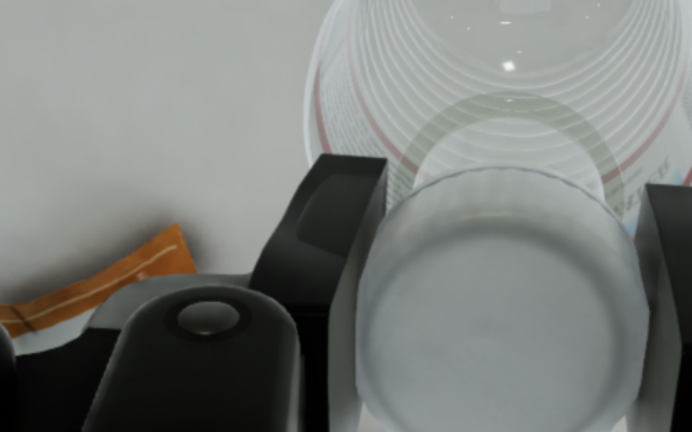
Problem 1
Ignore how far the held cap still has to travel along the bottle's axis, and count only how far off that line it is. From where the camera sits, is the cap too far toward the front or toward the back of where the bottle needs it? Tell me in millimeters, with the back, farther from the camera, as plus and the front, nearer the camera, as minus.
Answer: -3.1 mm

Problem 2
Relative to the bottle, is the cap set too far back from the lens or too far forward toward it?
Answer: Too far forward toward the lens, 3.1 mm.

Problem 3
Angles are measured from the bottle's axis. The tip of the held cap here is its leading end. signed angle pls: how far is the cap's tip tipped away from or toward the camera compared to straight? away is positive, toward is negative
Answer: +6°

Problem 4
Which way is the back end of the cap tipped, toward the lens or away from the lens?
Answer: Toward the lens

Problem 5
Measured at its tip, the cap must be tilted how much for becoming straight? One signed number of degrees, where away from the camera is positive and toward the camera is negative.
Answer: -6°
